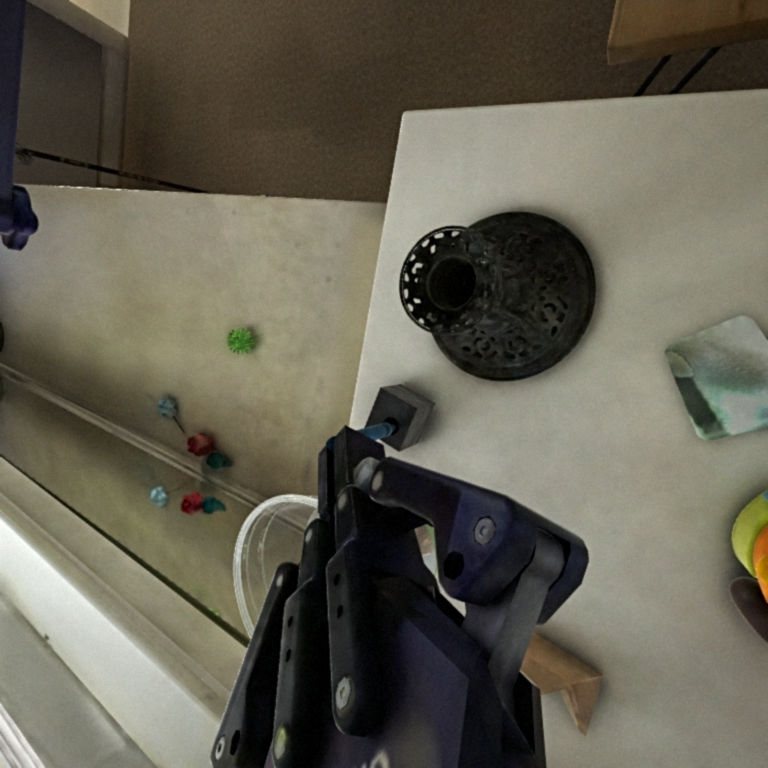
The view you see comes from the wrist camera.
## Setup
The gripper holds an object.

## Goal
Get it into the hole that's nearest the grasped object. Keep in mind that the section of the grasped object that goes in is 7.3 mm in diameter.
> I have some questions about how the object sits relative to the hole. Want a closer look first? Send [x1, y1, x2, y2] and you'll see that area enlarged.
[340, 370, 440, 470]
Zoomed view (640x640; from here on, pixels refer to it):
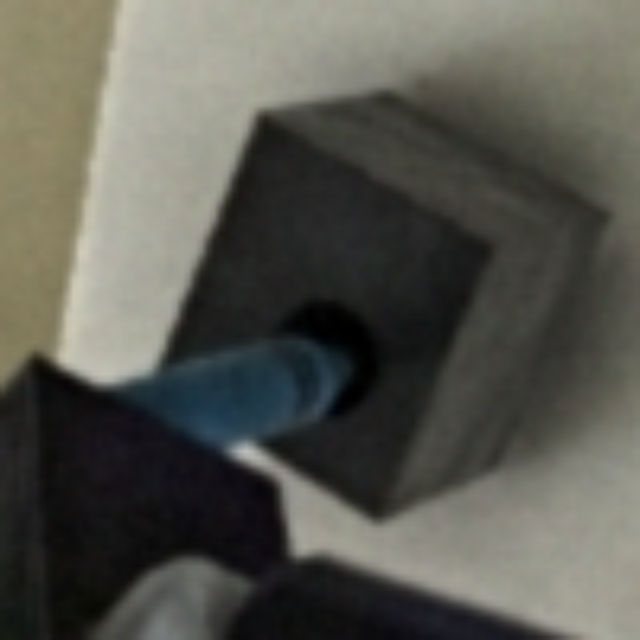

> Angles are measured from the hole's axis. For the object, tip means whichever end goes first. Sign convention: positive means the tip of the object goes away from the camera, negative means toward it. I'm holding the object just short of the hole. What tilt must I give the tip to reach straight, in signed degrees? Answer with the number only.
-11

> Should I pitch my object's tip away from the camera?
No.

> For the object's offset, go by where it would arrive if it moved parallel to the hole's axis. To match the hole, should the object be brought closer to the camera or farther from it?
Farther

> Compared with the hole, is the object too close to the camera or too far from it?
Too close
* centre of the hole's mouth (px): (323, 359)
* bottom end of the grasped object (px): (337, 366)
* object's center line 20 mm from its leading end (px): (265, 389)
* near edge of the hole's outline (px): (372, 342)
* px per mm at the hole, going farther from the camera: 9.1
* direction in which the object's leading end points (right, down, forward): [0.33, 0.00, 0.94]
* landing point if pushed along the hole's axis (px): (339, 365)
